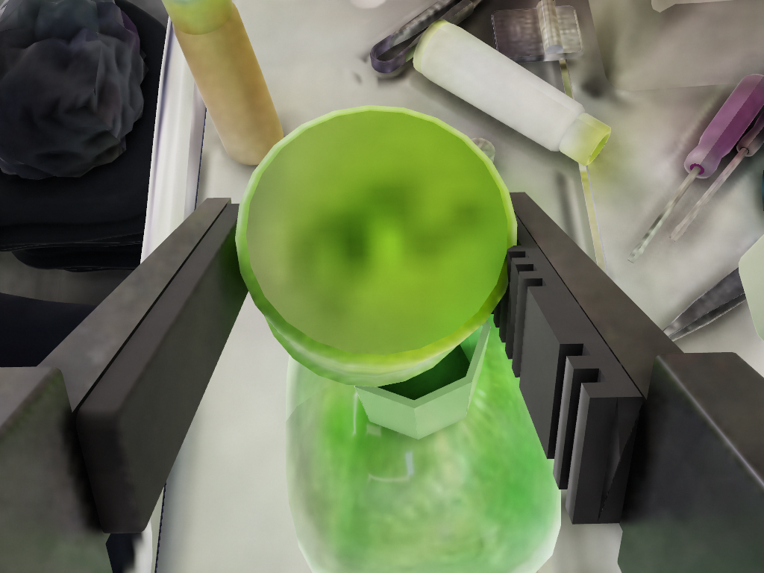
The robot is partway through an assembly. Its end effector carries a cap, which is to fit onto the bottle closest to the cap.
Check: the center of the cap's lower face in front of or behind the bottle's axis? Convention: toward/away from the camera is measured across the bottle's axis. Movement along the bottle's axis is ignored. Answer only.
behind

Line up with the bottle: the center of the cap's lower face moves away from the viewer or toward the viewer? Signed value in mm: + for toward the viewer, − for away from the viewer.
3.1

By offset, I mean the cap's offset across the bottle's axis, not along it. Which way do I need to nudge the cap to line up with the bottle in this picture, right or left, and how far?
Right, 6.3 mm

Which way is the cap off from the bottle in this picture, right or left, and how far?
Left, 6.3 mm

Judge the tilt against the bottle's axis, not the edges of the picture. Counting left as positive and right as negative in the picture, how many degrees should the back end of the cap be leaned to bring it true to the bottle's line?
2°

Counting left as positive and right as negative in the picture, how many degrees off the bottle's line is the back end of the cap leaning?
-2°

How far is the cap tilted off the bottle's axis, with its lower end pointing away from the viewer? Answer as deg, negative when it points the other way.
13

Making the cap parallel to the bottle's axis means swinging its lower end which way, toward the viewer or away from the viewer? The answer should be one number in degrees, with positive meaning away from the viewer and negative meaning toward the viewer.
-13

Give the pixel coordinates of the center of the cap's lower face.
(368, 276)

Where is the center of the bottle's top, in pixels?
(411, 329)

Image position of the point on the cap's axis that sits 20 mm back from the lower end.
(365, 243)

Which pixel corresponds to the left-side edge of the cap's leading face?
(258, 291)

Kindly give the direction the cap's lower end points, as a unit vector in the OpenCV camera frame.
[0.00, 0.21, 0.98]

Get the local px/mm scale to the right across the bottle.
5.1

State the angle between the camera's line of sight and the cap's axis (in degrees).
13

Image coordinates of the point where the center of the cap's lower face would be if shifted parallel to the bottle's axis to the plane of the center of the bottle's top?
(377, 319)

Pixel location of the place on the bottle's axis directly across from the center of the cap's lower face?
(407, 287)
